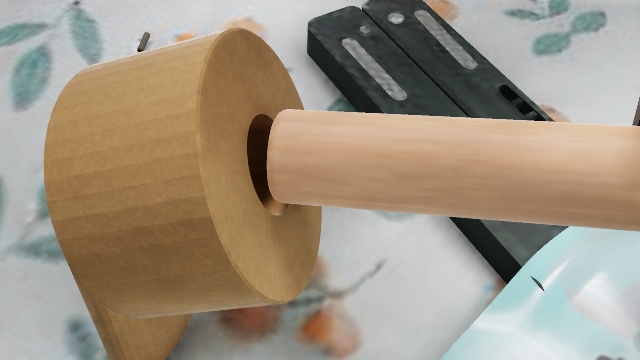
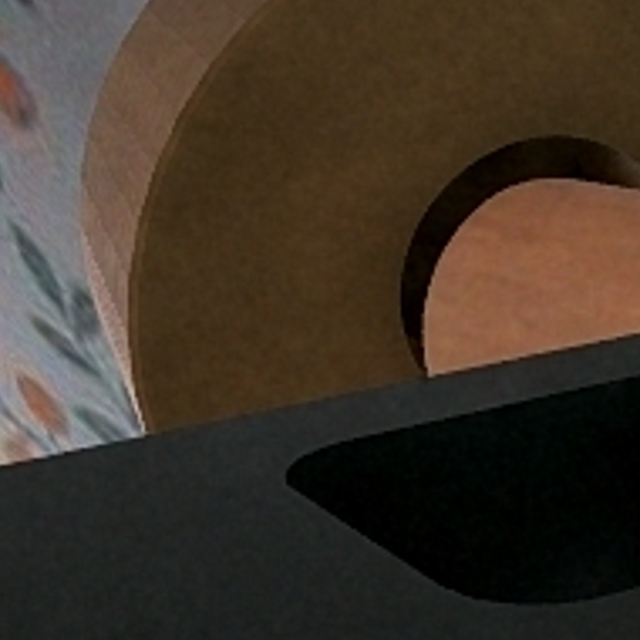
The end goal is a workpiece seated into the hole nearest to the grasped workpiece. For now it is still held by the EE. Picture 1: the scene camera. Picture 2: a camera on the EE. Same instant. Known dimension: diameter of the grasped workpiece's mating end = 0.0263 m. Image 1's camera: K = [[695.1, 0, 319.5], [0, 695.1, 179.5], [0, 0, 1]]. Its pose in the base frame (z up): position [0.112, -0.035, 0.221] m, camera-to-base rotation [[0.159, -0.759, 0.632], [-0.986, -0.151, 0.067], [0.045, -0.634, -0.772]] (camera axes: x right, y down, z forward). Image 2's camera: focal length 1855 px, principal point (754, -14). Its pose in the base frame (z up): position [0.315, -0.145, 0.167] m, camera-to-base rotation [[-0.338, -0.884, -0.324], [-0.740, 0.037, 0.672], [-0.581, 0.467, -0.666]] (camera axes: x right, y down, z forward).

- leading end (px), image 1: (276, 155)
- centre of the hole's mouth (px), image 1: (270, 164)
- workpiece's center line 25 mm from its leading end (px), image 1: (365, 161)
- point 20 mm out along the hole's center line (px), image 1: (336, 152)
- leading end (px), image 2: (529, 311)
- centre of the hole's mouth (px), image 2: (547, 283)
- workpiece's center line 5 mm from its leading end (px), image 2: (559, 319)
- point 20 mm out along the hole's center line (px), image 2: (620, 341)
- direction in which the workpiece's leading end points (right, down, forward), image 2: [-0.66, -0.02, 0.75]
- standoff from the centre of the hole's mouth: 3.1 mm
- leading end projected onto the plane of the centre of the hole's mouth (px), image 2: (519, 302)
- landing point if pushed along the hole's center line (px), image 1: (266, 157)
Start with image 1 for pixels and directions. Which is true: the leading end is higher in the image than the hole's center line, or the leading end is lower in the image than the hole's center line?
higher
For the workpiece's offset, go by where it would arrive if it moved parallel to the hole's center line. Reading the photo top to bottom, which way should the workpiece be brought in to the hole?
Toward the bottom
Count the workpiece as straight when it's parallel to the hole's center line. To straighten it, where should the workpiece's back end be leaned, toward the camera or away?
It should be leaned toward the camera.
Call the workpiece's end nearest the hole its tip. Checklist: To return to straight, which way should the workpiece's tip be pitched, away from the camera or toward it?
The tip should be pitched 10° away from the camera.
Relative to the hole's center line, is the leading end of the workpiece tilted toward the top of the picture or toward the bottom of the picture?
up
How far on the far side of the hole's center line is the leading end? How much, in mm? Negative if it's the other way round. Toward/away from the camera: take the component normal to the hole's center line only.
-2.5
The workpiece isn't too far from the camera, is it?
No, it isn't.
